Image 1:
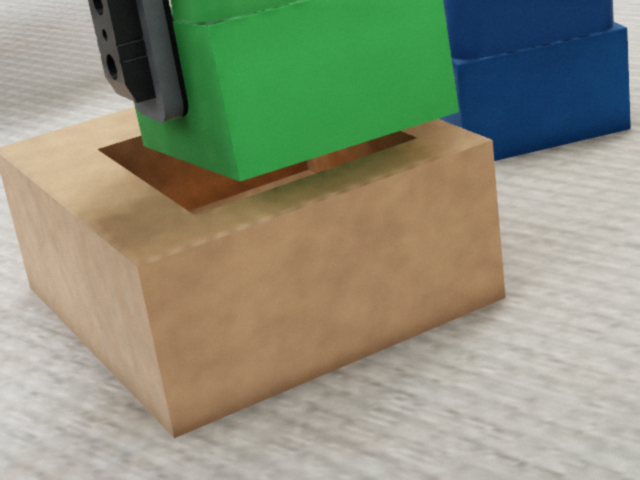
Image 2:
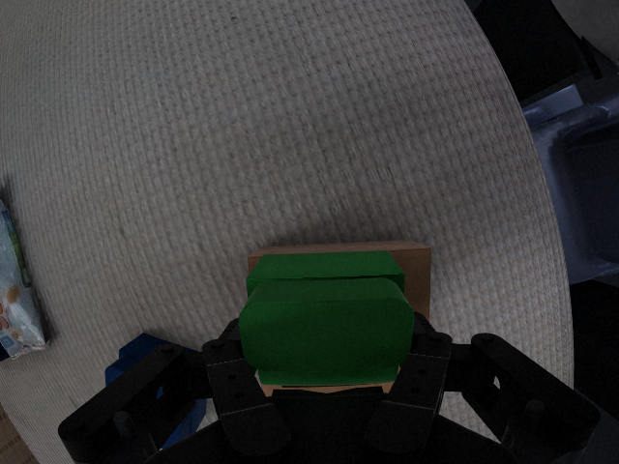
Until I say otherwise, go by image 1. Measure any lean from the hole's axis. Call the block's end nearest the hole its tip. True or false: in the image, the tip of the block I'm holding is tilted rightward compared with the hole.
True
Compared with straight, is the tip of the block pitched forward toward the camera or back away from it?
The tip is pitched forward toward the camera.
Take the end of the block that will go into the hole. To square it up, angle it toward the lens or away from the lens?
Away from the lens
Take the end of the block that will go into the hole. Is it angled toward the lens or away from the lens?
Toward the lens
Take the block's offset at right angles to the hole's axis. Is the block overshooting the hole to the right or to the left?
right
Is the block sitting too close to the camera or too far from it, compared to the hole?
Too close
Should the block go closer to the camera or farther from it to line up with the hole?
Farther
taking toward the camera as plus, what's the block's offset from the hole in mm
+16.1 mm
